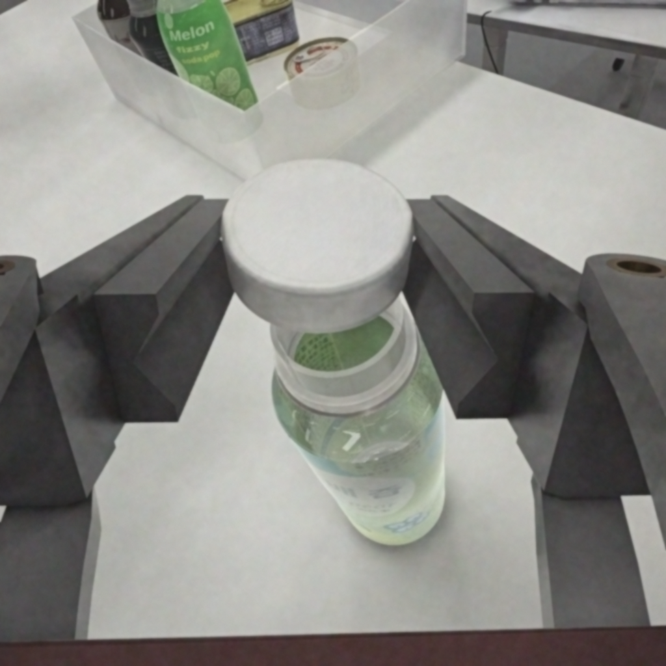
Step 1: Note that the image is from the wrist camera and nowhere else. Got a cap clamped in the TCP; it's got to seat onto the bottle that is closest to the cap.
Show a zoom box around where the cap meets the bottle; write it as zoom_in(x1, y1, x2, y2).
zoom_in(170, 120, 460, 410)
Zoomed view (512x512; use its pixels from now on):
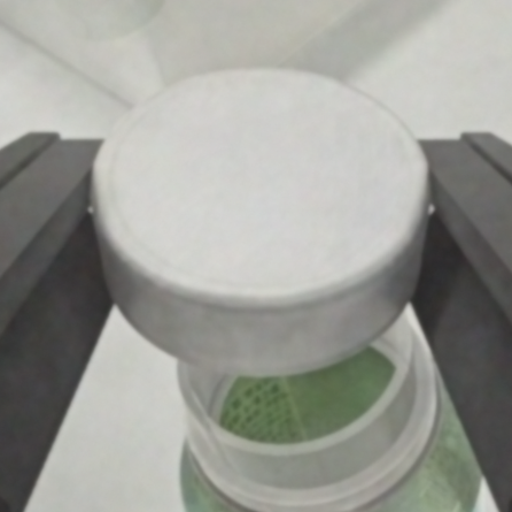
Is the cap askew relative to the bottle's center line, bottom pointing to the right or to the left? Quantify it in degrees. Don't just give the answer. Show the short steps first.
Bottom at (262, 246)
10 mm back along its center line: (261, 188)
If it were straight, that would be at (244, 190)
The difference has a component of 16.9 px to the right
At about 8.45 px/mm, that's 16.9 / 8.45 = 2.0 mm
Its top leans asin(2.0 / 10) = 12° that way, so its bottom points to the left
Final answer: Left, 12 degrees
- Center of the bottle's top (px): (291, 348)
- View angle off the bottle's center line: 36 degrees
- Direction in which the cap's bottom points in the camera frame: [-0.01, 0.55, 0.83]
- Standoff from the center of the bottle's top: 19.1 mm
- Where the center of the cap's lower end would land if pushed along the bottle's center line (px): (290, 331)
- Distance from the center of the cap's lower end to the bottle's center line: 3.0 mm
